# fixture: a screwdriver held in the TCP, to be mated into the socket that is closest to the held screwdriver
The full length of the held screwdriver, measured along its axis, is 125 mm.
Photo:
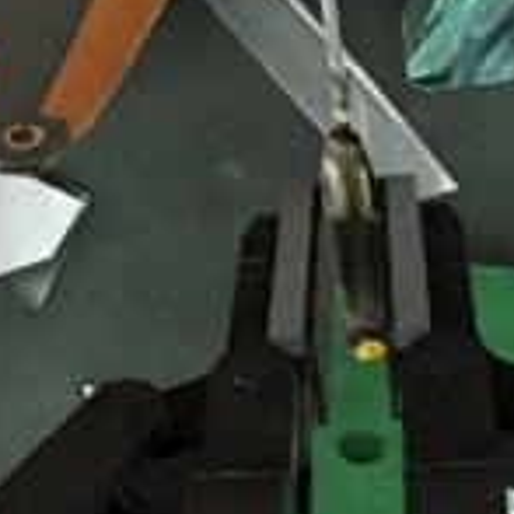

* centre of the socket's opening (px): (361, 447)
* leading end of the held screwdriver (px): (367, 350)
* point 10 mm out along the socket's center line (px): (357, 420)
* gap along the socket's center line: 32.3 mm
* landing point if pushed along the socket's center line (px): (377, 446)
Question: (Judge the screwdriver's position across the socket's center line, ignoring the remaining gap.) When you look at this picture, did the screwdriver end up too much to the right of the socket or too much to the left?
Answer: right
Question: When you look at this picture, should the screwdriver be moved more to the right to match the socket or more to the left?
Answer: left
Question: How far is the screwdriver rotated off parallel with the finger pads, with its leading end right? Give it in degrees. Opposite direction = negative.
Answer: 0
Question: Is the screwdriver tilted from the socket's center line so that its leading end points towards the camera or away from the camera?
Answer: towards
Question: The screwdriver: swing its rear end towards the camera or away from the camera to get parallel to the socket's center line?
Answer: towards
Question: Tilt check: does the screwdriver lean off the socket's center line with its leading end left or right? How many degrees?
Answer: 0°
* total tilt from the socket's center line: 2°
